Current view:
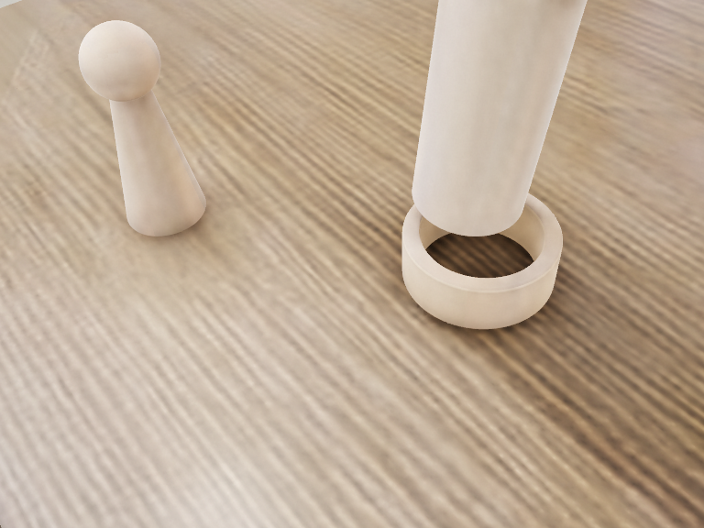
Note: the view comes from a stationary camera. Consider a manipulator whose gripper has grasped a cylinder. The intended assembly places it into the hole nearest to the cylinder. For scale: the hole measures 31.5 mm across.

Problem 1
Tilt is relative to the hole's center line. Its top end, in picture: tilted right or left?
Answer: right
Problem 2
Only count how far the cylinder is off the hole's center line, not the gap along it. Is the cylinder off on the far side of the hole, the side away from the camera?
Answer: Yes
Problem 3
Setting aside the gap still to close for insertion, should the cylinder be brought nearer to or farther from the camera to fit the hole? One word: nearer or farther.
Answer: nearer
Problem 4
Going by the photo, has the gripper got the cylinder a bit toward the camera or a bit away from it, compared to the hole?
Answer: A bit away from the camera, 8.6 mm.
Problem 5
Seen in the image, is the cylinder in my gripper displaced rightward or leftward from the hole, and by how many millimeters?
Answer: Leftward, 4.5 mm
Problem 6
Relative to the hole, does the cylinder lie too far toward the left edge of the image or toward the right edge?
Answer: It lies too far toward the left edge.
